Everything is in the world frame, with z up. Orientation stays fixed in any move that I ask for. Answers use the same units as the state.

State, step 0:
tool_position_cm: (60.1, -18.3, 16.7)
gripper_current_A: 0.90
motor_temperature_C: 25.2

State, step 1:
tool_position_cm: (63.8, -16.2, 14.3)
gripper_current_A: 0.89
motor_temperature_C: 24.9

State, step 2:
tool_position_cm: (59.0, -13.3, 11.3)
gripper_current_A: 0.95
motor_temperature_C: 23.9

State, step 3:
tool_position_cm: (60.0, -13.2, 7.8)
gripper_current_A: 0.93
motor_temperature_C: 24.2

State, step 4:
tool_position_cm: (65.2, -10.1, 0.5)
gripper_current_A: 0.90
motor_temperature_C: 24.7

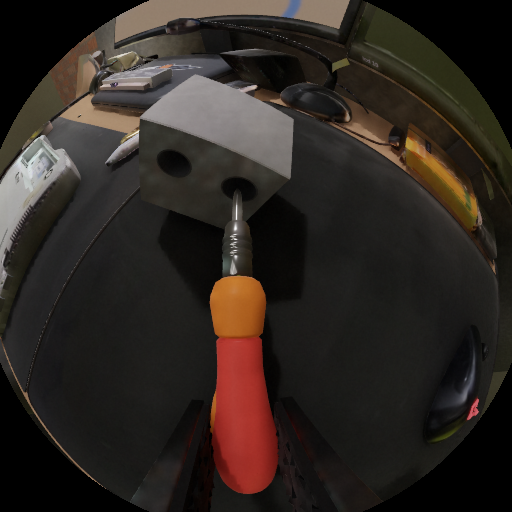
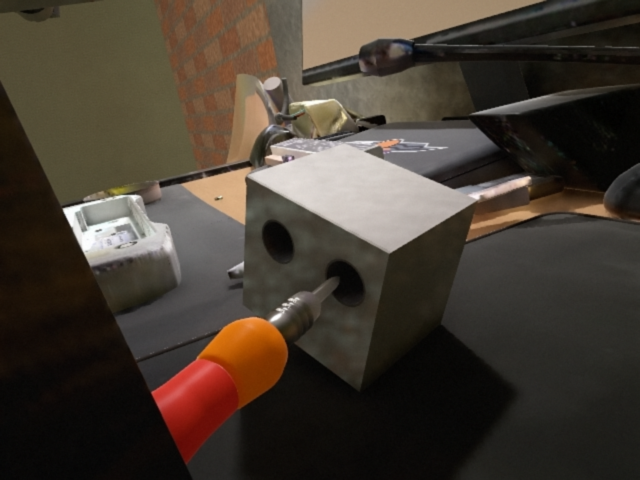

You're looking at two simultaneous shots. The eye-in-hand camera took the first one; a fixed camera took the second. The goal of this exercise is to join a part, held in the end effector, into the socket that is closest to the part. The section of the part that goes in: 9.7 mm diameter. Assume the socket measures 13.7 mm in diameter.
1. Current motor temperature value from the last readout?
24.7 C
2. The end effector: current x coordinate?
65.2 cm
